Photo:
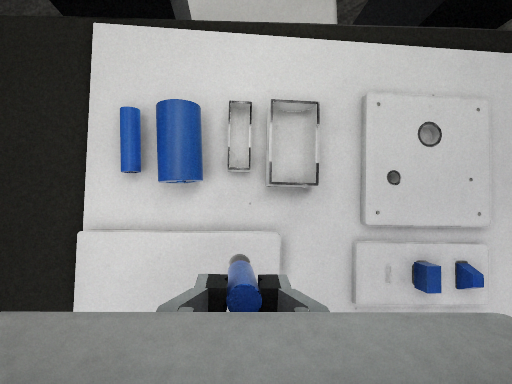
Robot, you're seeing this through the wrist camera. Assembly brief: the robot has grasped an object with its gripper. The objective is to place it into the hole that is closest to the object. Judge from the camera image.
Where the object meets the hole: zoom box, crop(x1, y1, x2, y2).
crop(190, 220, 290, 320)
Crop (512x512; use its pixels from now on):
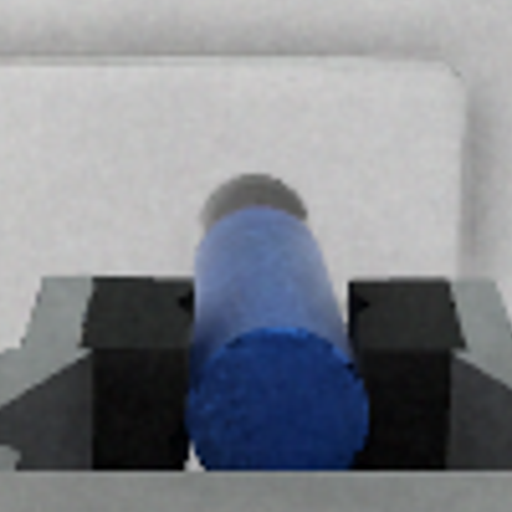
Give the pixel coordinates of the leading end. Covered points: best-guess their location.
[258, 270]
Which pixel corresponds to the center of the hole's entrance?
[253, 231]
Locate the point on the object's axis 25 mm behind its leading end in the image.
[266, 331]
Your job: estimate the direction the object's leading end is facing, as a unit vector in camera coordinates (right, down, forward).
[-0.09, 0.03, 1.00]
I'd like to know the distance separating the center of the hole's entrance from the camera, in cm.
22.5 cm
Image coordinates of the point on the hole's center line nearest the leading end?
[263, 303]
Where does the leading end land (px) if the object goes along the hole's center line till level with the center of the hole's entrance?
[249, 204]
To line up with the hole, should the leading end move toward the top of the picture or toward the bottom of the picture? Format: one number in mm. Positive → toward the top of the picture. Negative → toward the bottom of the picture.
-4.0
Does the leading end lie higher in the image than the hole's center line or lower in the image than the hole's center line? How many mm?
Higher, 4.0 mm
